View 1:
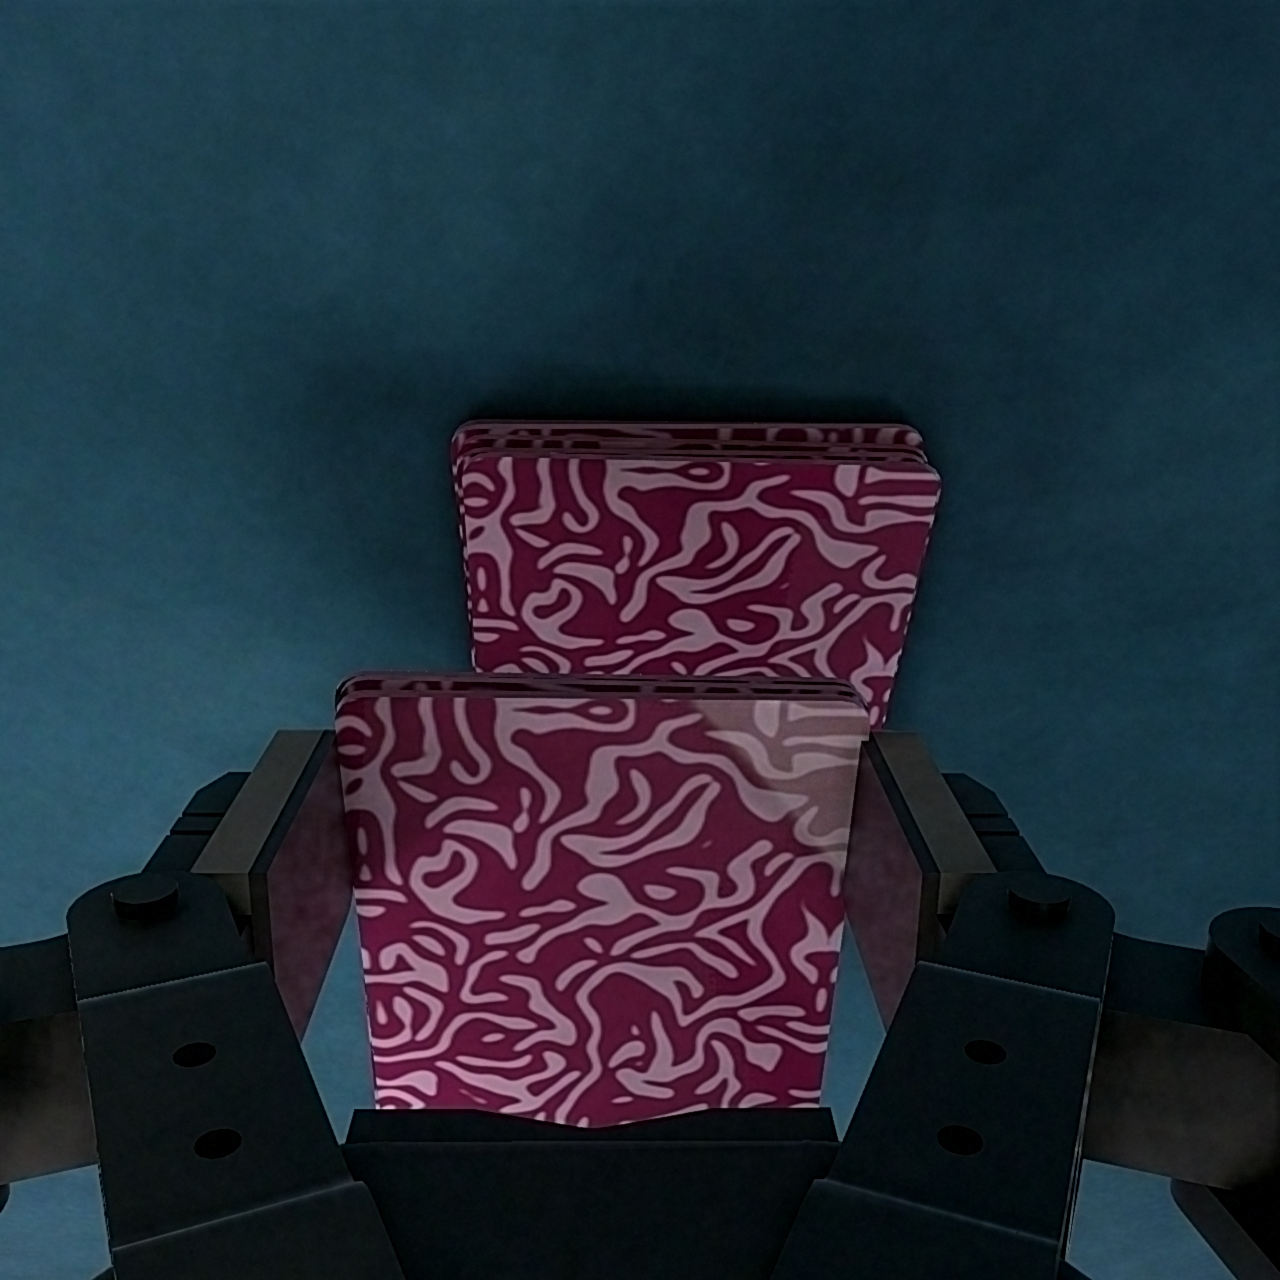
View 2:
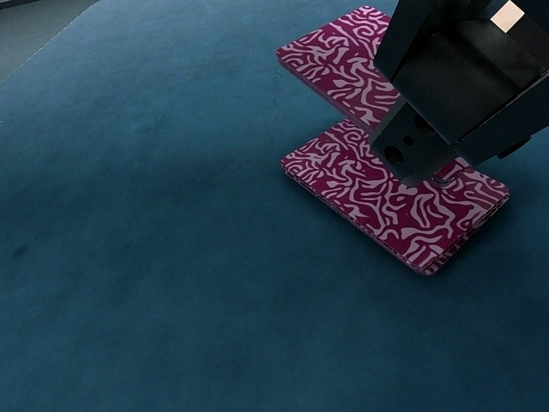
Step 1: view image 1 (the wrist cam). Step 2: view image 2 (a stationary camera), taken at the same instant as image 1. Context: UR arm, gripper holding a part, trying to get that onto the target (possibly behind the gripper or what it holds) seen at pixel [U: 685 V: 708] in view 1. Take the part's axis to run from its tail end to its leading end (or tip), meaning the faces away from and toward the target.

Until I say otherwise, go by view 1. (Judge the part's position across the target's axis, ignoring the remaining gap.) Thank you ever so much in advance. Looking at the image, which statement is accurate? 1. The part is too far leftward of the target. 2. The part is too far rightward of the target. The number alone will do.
1
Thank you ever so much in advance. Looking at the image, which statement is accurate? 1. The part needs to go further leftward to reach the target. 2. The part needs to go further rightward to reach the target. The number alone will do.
2
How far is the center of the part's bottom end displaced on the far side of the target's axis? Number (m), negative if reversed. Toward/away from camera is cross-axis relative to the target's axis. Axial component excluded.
0.0061
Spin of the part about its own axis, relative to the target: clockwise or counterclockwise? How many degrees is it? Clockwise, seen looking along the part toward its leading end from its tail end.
Counterclockwise, 0.2°
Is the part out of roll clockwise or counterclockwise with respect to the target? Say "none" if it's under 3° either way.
none
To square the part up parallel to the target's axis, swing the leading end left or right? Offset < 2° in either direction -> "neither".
neither
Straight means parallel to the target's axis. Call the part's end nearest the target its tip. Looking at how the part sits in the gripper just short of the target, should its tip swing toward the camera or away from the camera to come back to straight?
Its tip should swing 13.4° toward the camera.
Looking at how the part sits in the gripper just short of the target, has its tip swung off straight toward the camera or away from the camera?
Its tip has swung 13.4° away from the camera.
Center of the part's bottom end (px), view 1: (594, 962)
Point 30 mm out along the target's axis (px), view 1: (691, 887)
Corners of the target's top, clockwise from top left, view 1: (459, 453), (952, 465), (846, 890), (490, 884)
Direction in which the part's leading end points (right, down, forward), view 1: [-0.02, -0.53, 0.85]
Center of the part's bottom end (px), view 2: (395, 84)
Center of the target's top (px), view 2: (380, 172)
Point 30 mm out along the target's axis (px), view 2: (386, 118)
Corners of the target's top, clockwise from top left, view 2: (276, 160), (355, 112), (513, 188), (420, 272)
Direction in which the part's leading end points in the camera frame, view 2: [0.03, 0.50, 0.86]
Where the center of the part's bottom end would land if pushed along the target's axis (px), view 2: (386, 154)
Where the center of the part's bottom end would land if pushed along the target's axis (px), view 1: (599, 736)
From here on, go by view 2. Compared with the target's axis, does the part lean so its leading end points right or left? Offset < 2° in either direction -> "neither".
Left
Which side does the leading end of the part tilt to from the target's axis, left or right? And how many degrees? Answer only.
Left, 10.7°
